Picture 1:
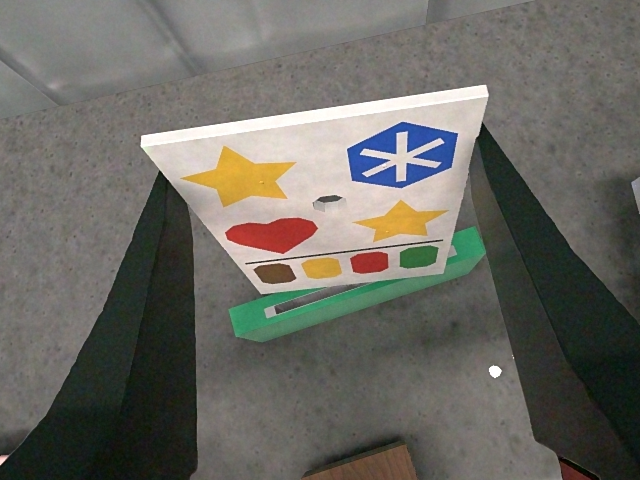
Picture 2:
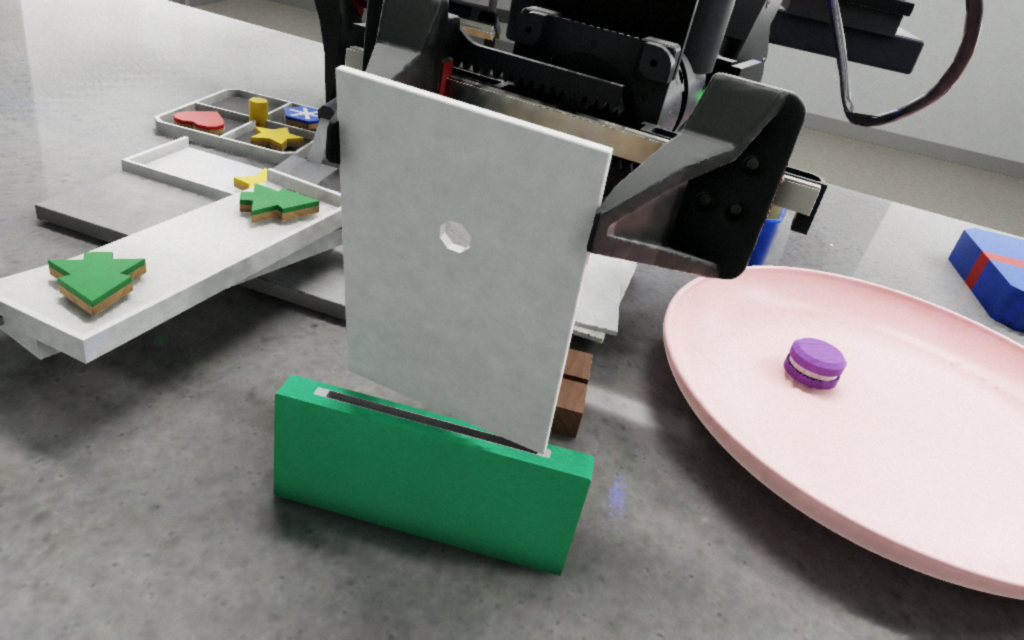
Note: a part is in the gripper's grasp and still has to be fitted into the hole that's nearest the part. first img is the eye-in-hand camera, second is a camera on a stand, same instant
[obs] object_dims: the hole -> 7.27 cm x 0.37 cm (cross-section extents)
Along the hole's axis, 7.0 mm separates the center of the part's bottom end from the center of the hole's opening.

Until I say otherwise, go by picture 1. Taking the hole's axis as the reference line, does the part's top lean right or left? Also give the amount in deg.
left, 1 deg

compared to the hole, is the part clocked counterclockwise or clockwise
clockwise

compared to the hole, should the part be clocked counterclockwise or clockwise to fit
counterclockwise

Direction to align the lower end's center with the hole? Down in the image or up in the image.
up

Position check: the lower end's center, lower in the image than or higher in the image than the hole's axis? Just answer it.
lower

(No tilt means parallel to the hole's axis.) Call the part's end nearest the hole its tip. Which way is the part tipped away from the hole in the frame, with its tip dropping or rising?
dropping

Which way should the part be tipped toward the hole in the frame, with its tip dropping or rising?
rising
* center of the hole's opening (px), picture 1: (359, 281)
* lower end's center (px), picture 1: (350, 280)
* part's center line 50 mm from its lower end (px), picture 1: (336, 227)
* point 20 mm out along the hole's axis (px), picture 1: (356, 272)
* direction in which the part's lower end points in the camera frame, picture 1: [0.14, 0.40, 0.91]
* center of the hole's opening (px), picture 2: (431, 421)
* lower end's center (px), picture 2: (443, 408)
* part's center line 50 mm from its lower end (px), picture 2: (453, 287)
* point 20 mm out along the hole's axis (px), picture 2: (439, 373)
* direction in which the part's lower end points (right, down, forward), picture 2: [-0.11, 0.76, 0.64]
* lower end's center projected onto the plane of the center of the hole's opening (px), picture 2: (441, 425)
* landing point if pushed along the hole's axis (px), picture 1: (351, 283)

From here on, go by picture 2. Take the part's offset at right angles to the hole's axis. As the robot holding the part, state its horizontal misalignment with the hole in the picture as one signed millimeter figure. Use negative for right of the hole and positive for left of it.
-3.2 mm

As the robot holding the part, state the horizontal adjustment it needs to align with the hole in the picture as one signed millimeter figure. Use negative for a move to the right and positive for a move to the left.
+3.2 mm

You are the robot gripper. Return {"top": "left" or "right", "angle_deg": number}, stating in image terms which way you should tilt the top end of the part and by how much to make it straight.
{"top": "right", "angle_deg": 3}
